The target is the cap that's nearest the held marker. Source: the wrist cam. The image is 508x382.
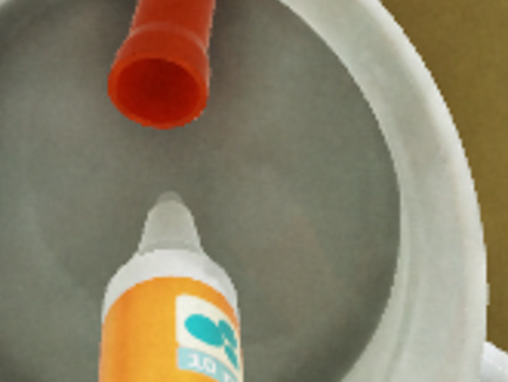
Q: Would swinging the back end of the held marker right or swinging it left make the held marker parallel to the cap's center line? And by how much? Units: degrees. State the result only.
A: Left, 6°

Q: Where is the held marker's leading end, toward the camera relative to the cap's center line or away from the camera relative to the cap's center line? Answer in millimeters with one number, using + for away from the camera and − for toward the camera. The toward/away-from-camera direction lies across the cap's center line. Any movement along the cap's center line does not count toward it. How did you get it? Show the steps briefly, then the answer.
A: Leading end at (169, 200), cap at (157, 90)
Gap along the axis ≈ 19.3 mm
Pushed straight in, it lands at (187, 106)
Its miss has a component of 9.3 px away from the camera
Scale that way ≈ 4.88 px/mm
Offset = 9.3 / 4.88 = 1.9 mm
=> 1.9

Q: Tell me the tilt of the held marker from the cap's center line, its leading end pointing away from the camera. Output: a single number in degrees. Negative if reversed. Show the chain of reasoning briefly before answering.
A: Leading end at (169, 200)
30 mm back along its center line: (170, 332)
If it were straight, that would be at (135, 380)
The difference has a component of 44.4 px toward the camera
At about 5.2 px/mm, that's 44.4 / 5.2 = 8.5 mm
Its back end leans asin(8.5 / 30) = 16° that way, so its leading end points away from the camera
=> 16

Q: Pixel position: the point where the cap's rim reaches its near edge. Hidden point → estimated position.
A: (163, 59)

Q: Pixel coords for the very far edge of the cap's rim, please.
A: (151, 121)

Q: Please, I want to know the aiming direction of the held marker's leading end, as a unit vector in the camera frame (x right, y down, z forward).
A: [-0.05, -0.33, 0.94]

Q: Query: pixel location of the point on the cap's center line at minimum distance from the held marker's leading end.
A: (137, 184)
